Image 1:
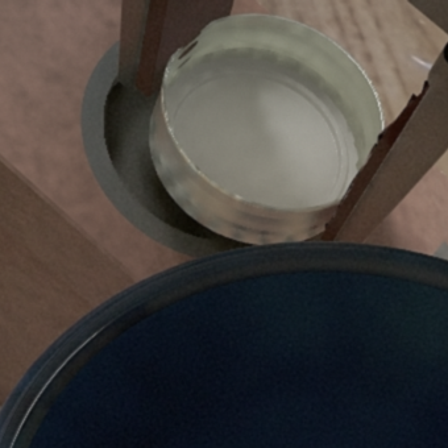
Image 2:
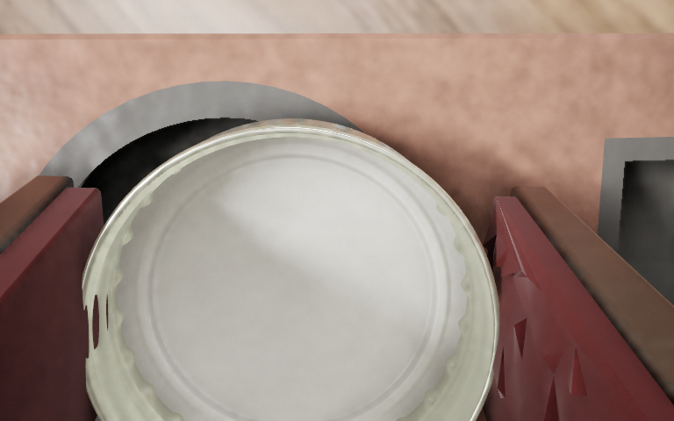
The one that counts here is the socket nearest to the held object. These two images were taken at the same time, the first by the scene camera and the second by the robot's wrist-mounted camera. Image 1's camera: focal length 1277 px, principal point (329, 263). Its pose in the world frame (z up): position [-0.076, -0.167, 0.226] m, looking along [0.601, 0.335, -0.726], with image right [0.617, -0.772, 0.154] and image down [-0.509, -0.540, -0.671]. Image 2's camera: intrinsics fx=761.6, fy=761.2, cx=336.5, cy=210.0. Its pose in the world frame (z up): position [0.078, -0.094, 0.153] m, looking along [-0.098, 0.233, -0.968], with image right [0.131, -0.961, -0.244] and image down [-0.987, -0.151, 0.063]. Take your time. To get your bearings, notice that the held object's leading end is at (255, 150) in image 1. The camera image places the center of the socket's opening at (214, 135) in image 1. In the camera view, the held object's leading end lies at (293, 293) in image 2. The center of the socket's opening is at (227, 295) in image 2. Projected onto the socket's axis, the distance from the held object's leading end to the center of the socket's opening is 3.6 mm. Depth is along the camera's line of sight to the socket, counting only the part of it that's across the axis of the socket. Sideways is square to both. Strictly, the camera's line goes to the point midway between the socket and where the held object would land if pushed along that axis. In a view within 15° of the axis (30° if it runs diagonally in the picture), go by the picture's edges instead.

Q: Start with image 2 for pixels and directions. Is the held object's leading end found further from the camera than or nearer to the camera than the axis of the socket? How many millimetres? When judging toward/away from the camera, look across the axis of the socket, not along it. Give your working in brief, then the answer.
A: Image 2: leading end at (293, 293), socket at (227, 295)
Image 1: leading end at (255, 150), socket at (214, 135)
Let g be the gap along the axis, d the offset away from image 2's camera, and s the offset to the right in image 2
s ≈ 7.2 mm
In image 2 it looks 0.0 mm out along the axis: 0.33 g + 0.94 d - 0.12 s = 0.0
In image 1 it looks 2.0 mm out along the axis: 0.53 g - 0.85 d - 0.02 s = 2.0
Solving: g = 3.5 mm, d = -0.3 mm
Answer: Nearer, 0.3 mm
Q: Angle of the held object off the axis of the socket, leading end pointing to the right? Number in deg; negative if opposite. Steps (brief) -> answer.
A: Leading end at (293, 293)
10 mm back along its center line: (290, 324)
If it were straight, that would be at (303, 326)
The difference has a component of 11.8 px to the left
At about 10.45 px/mm, that's 11.8 / 10.45 = 1.1 mm
Its tail end leans asin(1.1 / 10) = 6° that way, so its leading end points to the right
Answer: 6
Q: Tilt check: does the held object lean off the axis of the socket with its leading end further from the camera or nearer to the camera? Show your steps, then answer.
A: Leading end at (293, 293)
10 mm back along its center line: (290, 324)
If it were straight, that would be at (303, 326)
The difference has a component of 3.8 px nearer to the camera
At about 9.77 px/mm, that's 3.8 / 9.77 = 0.4 mm
Its tail end leans asin(0.4 / 10) = 2° that way, so its leading end points further from the camera
Answer: Further
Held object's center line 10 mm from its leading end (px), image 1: (270, 120)
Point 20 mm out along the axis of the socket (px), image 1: (252, 83)
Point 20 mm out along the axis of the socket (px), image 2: (229, 371)
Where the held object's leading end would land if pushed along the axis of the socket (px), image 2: (290, 282)
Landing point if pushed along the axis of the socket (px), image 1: (248, 159)
